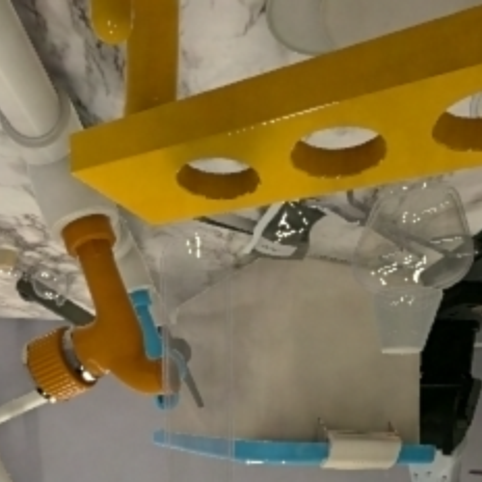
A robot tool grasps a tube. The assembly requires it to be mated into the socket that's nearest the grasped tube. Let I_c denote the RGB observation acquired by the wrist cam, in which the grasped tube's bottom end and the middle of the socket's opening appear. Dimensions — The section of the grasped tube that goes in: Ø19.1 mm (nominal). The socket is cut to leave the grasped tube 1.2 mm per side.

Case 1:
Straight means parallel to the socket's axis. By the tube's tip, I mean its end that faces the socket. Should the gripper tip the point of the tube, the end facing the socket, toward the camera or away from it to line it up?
Toward the camera

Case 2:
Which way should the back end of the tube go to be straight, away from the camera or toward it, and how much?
Away from the camera, 2 degrees.

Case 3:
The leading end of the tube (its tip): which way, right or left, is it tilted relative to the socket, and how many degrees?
Left, 4°

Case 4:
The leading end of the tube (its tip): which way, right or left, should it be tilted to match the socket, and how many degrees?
Right, 4°

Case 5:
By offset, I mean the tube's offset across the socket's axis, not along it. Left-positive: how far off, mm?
5.8 mm

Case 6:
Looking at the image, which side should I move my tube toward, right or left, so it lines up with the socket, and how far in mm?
Right, 5.8 mm

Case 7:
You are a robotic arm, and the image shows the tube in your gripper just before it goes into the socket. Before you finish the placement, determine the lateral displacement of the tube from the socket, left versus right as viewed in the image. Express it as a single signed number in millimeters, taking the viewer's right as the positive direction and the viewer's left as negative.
-5.8 mm
